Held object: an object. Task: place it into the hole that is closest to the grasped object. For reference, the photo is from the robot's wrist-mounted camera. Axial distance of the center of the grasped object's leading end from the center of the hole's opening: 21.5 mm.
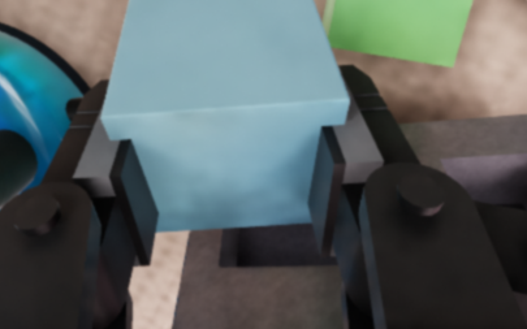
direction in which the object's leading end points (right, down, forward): [0.05, 0.67, 0.74]
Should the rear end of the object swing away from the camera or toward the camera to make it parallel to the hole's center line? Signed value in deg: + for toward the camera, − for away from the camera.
-10
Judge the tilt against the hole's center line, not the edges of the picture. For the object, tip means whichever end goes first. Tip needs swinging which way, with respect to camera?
Toward the camera.
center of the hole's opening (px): (292, 203)
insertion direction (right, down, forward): [0.18, 0.77, 0.61]
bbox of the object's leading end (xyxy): [151, 103, 322, 233]
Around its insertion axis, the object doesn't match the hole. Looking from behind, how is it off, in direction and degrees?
Counter-clockwise by 6°
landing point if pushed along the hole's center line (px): (246, 216)
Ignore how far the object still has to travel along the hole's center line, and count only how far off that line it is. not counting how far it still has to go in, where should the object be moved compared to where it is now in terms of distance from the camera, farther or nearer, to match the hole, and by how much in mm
farther, 1.6 mm
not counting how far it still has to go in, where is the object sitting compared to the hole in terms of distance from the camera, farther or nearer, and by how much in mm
nearer, 1.6 mm
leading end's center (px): (232, 160)
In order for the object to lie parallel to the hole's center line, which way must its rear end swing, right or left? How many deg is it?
left, 7°
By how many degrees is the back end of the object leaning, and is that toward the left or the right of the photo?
7°, toward the right.
